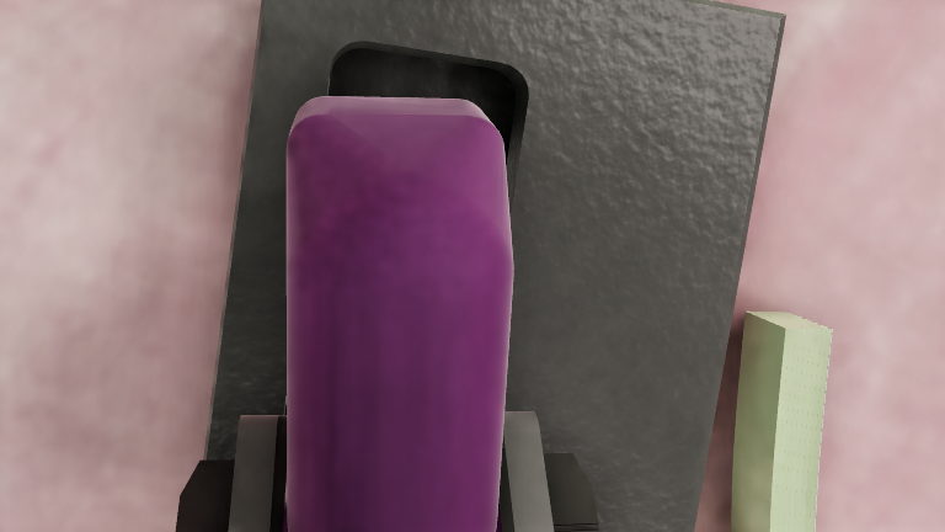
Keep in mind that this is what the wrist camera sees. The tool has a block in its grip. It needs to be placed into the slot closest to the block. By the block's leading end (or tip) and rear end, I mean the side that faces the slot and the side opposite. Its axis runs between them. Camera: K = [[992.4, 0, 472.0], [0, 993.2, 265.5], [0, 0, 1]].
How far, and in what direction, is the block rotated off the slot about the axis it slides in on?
7 degrees counterclockwise

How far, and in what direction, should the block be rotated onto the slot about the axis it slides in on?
7 degrees clockwise

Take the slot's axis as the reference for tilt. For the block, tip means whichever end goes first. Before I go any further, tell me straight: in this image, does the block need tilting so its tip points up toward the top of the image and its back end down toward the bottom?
No

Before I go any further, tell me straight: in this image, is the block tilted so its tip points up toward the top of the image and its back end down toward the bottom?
Yes

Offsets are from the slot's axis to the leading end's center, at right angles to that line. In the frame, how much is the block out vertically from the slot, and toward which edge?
5.6 mm, toward the bottom edge

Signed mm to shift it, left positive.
-2.9 mm

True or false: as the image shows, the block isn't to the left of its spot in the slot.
False
